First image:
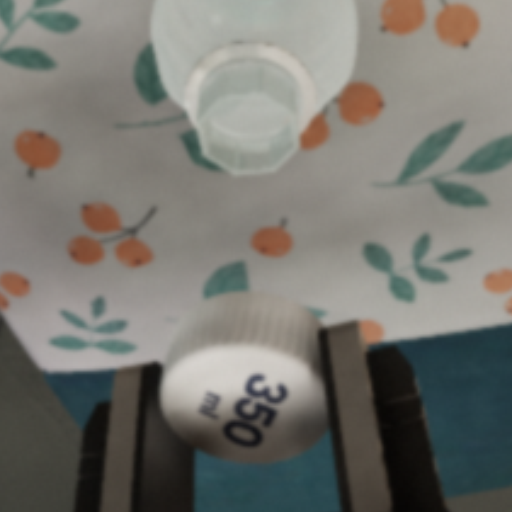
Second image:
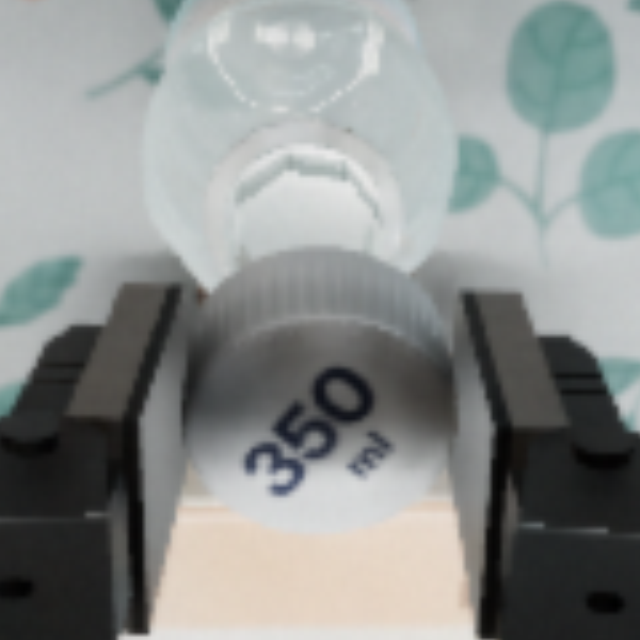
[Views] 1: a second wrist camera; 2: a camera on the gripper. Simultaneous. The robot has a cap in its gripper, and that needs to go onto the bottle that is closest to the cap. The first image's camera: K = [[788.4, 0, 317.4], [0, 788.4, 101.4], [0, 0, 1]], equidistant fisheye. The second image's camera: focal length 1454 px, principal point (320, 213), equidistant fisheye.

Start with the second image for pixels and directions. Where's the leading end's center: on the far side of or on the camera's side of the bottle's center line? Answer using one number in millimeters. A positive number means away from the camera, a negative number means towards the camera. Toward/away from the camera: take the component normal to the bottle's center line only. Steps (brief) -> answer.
The second image: leading end at (316, 357), bottle at (305, 247)
The first image: leading end at (252, 354), bottle at (248, 135)
Let g be the gap along the axis, d the offset away from the second image's camera, and s the offset to the right in the second image
s ≈ 0.4 mm
In the second image it looks 12.5 mm out along the axis: 0.34 g + 0.94 d = 12.5
In the first image it looks 39.3 mm out along the axis: 0.6 g - 0.73 d + 0.33 s = 39.3
Solving: g = 56.6 mm, d = -7.2 mm
Answer: -7.2
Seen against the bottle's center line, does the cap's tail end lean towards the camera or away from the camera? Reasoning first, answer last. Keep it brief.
If it were straight, the cap would be seen about 24° from end-on
It's seen about 35° from end-on
Its tail end leans 35 - 24 = 11° away from the camera, so its leading end points towards the camera
Answer: Away
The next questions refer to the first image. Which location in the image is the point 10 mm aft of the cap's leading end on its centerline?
(247, 393)
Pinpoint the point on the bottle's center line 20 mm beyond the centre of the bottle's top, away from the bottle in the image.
(245, 192)
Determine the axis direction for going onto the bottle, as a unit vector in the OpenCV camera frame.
[-0.04, -0.56, 0.83]
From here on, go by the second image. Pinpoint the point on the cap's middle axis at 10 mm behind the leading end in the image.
(319, 410)
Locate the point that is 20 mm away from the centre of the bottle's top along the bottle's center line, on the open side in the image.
(308, 296)
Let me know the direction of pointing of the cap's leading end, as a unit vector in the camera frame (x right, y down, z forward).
[-0.04, -0.48, 0.88]
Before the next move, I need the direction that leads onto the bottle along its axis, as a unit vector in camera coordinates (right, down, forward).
[-0.03, -0.32, 0.95]
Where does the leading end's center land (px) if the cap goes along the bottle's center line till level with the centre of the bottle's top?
(305, 202)
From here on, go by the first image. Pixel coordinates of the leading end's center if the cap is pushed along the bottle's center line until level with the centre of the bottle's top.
(257, 159)
